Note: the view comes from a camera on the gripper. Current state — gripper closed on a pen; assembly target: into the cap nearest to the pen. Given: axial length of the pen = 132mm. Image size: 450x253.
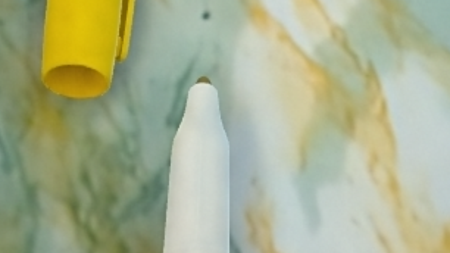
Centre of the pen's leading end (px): (203, 77)
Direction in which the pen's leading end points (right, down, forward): [0.02, -0.84, 0.55]
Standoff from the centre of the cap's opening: 2.3 mm
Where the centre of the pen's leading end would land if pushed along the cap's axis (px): (204, 64)
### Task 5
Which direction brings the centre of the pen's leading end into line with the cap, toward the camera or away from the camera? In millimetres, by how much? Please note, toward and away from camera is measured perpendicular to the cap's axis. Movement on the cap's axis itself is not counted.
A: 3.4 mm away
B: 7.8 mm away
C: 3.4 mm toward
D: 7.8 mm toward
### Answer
B
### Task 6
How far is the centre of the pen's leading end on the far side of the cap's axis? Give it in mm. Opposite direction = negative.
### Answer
-7.8
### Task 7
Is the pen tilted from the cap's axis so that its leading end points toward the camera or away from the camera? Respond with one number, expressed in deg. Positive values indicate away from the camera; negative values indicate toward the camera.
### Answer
3
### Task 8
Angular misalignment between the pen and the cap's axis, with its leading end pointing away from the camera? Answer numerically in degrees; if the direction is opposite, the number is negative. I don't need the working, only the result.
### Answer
3
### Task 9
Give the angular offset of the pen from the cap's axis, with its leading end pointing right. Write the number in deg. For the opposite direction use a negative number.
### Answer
0
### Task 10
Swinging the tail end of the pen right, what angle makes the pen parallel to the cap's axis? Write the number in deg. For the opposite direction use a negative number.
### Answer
0
